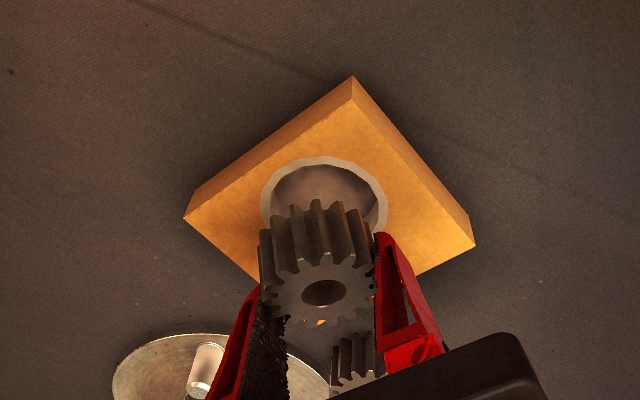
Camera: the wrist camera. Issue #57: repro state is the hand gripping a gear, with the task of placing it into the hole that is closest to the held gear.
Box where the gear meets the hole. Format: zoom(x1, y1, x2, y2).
zoom(210, 140, 440, 370)
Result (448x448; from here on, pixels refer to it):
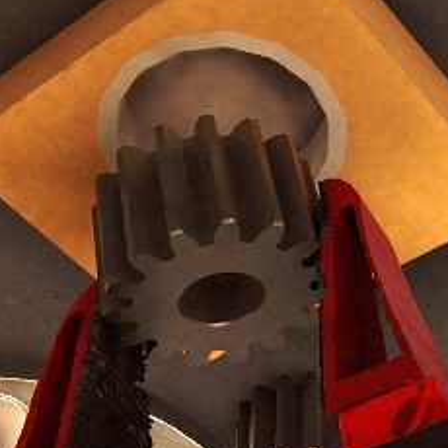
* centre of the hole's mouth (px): [221, 138]
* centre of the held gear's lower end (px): [201, 193]
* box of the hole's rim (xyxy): [114, 48, 328, 219]
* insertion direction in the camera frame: [0.07, -0.59, 0.80]
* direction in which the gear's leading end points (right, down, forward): [-0.15, -0.69, 0.71]
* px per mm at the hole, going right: 4.9
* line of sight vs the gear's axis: 49°
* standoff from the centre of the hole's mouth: 17 mm
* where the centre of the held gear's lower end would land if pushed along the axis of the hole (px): [208, 140]
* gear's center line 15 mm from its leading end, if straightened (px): [195, 247]
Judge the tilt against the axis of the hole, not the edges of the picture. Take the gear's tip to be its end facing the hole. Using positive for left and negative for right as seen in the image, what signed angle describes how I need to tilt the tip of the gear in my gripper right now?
-13°
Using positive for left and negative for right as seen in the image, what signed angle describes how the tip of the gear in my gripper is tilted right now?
13°
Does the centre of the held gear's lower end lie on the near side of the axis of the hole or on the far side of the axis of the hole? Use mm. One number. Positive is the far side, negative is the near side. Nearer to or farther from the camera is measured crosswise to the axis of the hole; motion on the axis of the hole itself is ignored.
1
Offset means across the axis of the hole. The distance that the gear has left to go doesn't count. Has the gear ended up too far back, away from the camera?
Yes
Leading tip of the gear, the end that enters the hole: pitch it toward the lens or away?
Away
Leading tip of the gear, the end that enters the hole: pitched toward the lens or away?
Toward the lens
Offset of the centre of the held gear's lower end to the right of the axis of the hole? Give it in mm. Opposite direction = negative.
-3
